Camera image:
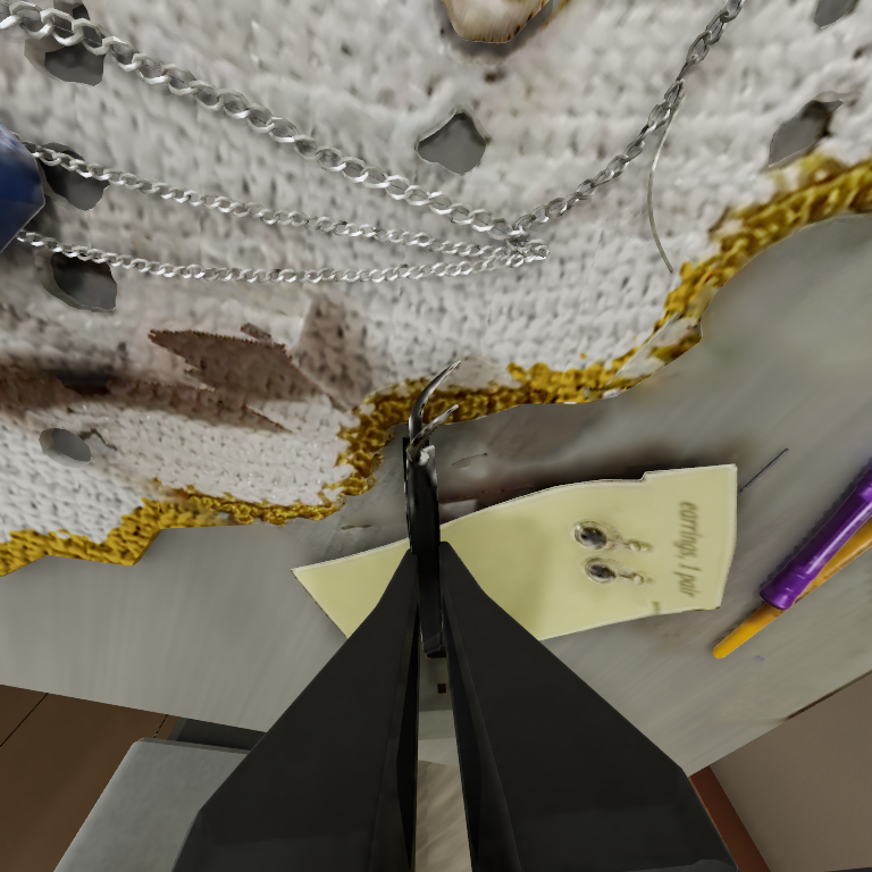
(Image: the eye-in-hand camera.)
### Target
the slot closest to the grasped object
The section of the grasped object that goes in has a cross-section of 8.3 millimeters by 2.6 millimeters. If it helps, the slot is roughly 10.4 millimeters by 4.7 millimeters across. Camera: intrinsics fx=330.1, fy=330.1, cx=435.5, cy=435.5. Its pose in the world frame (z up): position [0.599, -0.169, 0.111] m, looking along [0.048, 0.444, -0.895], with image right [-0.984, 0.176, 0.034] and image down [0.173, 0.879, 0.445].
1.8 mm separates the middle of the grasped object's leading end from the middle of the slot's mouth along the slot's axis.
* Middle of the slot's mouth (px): (439, 652)
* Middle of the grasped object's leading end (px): (432, 651)
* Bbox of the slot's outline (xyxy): [426, 646, 451, 658]
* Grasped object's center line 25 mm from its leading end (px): (430, 620)
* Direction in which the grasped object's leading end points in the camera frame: [0.02, 0.83, 0.55]
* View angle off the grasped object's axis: 23°
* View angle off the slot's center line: 31°
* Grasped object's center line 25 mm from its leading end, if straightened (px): (435, 612)
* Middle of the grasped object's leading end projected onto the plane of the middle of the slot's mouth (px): (432, 653)
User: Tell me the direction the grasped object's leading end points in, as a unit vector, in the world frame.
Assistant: [0.15, 0.98, -0.12]
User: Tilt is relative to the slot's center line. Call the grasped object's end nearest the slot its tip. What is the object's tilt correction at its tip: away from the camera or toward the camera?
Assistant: The tip needs 7° toward the camera.
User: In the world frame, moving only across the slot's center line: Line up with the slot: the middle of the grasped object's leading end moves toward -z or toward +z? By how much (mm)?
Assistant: 0.7 mm -z
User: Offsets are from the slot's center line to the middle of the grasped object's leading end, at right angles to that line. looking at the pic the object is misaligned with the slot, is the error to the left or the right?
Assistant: to the left
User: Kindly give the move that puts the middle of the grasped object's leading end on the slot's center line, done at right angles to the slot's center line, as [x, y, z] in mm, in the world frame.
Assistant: [-2.7, 0.6, -0.7]
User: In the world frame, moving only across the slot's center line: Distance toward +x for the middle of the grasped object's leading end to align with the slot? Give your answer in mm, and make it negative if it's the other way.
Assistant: -2.7
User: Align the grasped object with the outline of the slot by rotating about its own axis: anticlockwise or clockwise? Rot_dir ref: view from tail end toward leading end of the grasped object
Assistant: Clockwise
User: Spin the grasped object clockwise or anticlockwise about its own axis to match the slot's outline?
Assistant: Clockwise
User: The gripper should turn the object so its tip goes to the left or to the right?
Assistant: So the tip goes to the left.
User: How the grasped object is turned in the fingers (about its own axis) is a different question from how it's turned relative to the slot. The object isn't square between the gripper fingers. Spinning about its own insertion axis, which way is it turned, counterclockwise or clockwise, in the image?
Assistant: counterclockwise
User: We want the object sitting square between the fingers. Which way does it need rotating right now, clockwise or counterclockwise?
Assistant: It needs rotating clockwise, by 11°.
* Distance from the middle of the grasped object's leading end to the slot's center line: 2.9 mm
